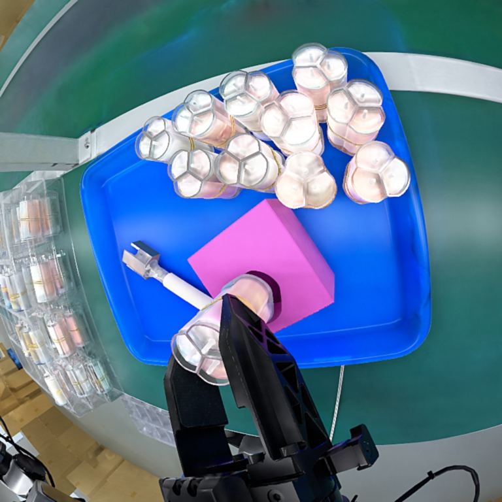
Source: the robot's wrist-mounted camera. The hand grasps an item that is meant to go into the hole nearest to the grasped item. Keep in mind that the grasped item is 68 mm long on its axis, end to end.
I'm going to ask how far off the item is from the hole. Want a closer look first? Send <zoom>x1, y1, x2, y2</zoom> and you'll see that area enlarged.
<zoom>180, 240, 310, 370</zoom>
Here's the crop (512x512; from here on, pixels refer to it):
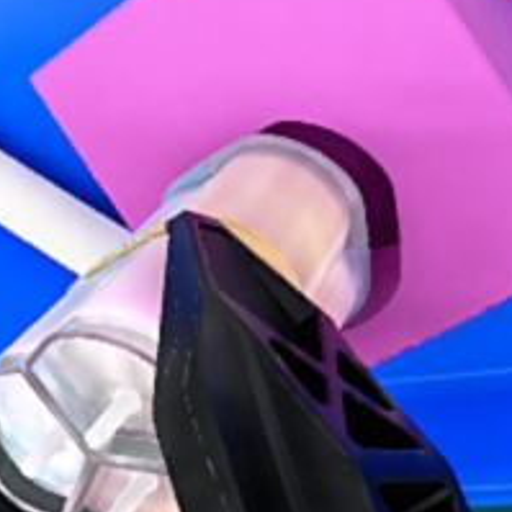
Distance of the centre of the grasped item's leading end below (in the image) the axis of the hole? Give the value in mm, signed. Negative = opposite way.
2.0
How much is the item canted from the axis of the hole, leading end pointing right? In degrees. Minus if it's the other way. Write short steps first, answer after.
Leading end at [267, 241]
50 mm back along its center line: [143, 397]
If it were straight, that would be at [135, 392]
The difference has a component of 8.6 px right
At about 7.34 px/mm, that's 8.6 / 7.34 = 1.2 mm
Its rear end leans asin(1.2 / 50) = 1° that way, so its leading end points left
Final answer: -1
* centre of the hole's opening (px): [295, 232]
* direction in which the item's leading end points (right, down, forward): [0.30, -0.22, 0.93]
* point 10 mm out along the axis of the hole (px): [275, 256]
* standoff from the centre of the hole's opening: 0.8 mm
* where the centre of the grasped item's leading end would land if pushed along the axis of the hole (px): [269, 240]
